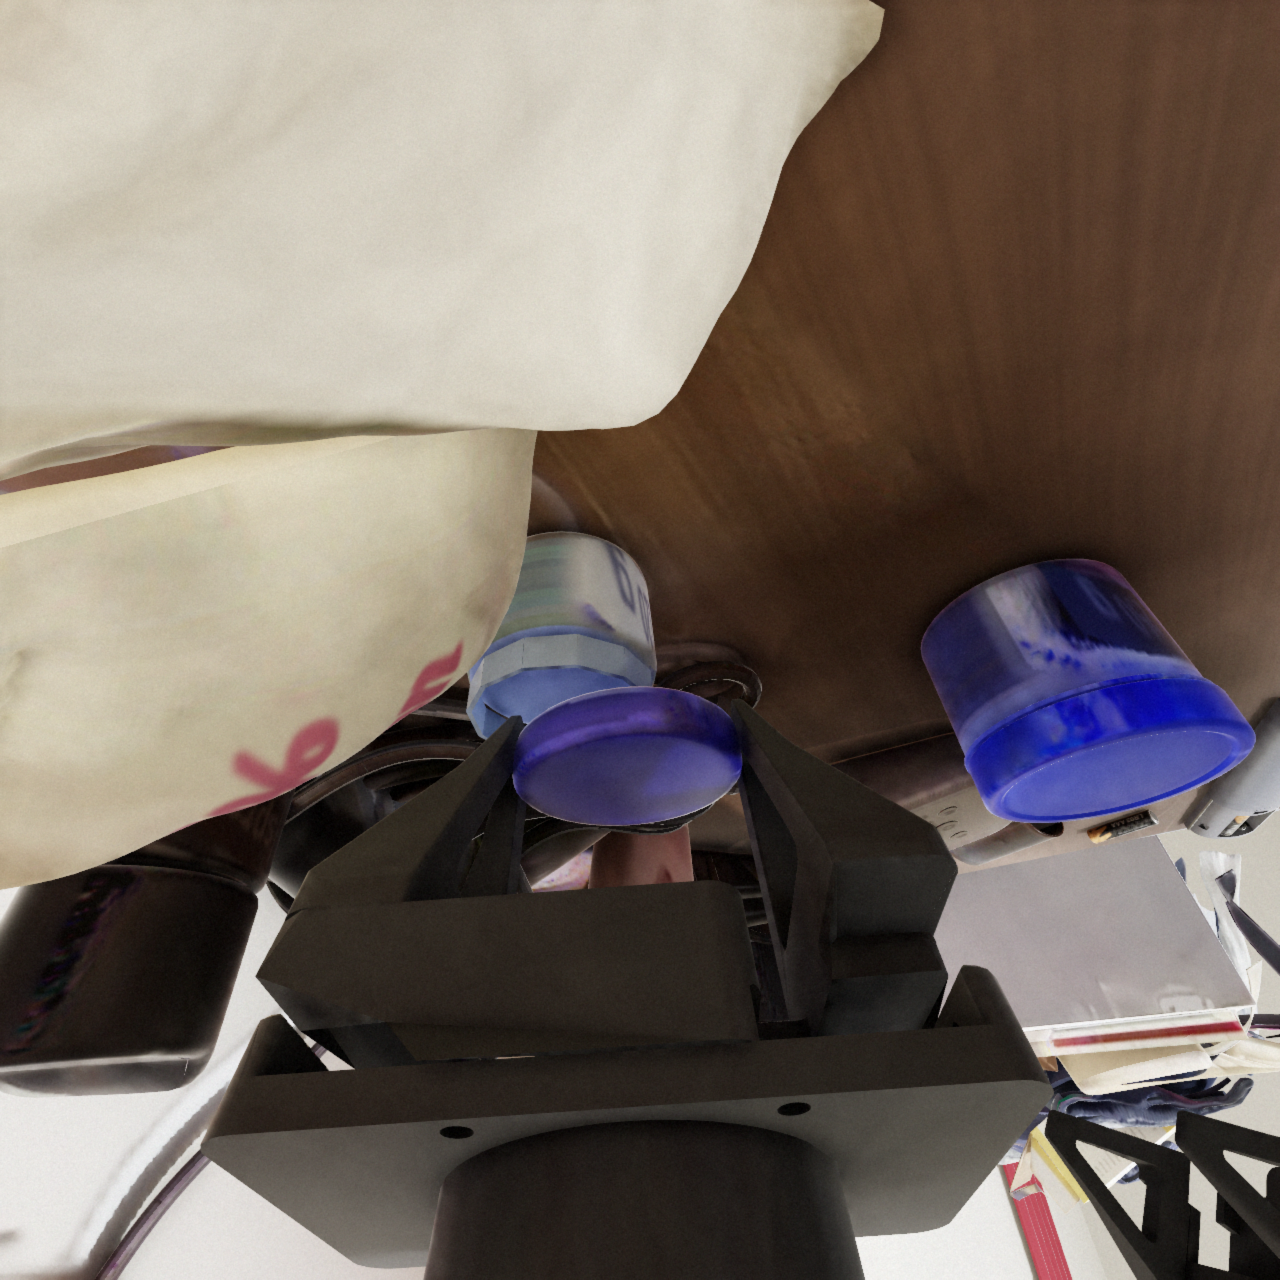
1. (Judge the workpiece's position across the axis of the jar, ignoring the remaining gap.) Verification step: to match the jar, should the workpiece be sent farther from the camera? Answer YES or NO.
YES
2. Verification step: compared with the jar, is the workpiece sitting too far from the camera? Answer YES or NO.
NO
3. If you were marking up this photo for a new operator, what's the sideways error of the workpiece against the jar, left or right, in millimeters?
Right, 18 mm
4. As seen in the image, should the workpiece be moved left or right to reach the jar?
Left
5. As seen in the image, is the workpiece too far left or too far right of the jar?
Too far right
